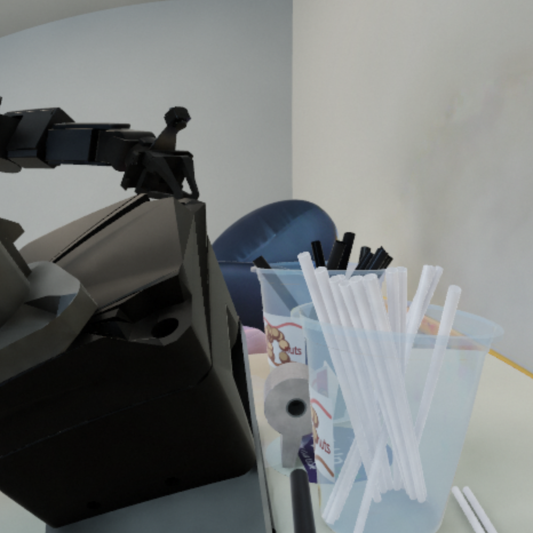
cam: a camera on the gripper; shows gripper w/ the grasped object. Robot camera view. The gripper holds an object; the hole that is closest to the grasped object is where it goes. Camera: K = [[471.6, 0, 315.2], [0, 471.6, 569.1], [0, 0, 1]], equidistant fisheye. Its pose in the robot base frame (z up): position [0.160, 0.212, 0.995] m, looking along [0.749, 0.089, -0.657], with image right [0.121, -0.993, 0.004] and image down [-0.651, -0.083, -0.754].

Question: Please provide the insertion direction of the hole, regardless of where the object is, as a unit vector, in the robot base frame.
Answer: [0.98, 0.22, 0.00]
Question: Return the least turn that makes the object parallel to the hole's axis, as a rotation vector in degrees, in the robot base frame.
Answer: [0, 0, 1]
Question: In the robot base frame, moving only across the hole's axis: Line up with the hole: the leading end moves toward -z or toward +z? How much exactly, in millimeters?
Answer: +z, 0.8 mm
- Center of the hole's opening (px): [296, 408]
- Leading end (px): [298, 476]
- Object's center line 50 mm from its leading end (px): [304, 524]
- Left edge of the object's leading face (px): [289, 478]
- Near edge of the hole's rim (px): [295, 400]
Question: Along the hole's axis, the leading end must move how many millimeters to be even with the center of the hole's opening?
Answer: Unclear at this size: roughly 87 to 127 mm. A closer look would settle it.
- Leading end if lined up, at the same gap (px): [308, 475]
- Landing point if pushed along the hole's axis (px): [289, 409]
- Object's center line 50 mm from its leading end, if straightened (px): [305, 524]
